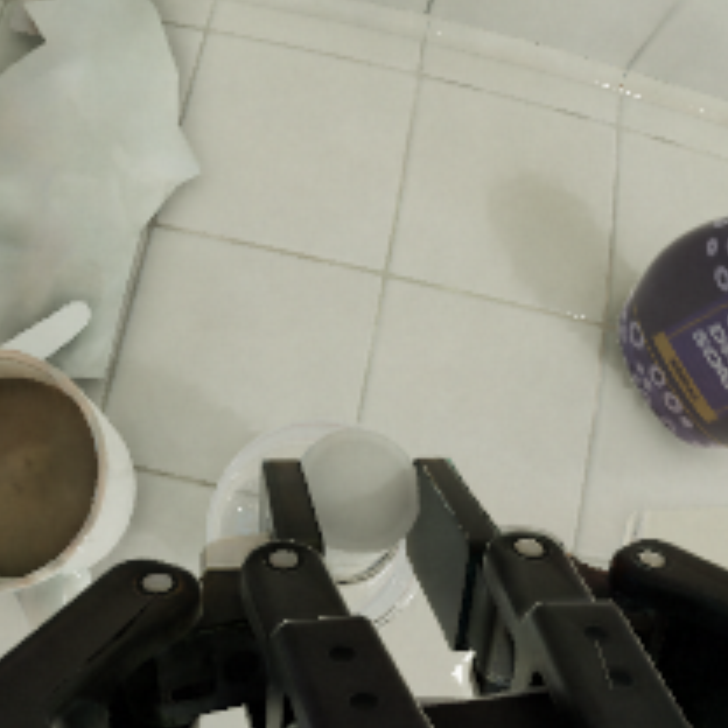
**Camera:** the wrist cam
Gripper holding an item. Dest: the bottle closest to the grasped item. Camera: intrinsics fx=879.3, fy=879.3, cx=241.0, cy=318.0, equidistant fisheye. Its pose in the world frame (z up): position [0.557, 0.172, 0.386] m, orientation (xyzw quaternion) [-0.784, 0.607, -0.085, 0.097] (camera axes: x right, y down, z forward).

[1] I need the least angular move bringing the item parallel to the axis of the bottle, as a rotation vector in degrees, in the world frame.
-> [-1, -10, 0]
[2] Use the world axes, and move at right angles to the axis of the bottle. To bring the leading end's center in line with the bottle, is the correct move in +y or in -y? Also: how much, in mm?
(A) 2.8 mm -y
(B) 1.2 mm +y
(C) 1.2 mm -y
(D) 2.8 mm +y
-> A
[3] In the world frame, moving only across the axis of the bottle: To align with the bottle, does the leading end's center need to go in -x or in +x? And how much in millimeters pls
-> 3.5 mm -x
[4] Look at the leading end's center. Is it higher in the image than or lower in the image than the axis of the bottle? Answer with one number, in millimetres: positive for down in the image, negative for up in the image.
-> -4.1
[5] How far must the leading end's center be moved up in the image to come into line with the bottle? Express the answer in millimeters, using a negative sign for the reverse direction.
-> -4.1
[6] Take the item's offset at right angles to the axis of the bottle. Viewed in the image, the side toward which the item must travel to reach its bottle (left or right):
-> Right
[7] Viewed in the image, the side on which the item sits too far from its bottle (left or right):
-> Left
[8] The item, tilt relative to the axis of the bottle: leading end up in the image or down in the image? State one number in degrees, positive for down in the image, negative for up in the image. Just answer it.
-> 9
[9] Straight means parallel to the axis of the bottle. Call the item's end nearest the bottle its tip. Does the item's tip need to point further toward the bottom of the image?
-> No
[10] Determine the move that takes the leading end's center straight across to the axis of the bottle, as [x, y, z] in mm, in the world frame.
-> [-3.5, -2.8, 0.0]
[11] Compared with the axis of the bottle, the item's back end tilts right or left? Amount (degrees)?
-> 4° right
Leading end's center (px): (345, 504)
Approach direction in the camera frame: [-0.02, 0.26, 0.97]
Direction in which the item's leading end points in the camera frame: [-0.08, 0.41, 0.91]
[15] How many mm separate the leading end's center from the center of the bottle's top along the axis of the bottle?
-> Hard to tell when looking along the axis: roughly 6 to 27 mm. A look from the side would settle it.
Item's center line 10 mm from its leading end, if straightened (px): (352, 501)
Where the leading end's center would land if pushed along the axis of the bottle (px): (338, 507)
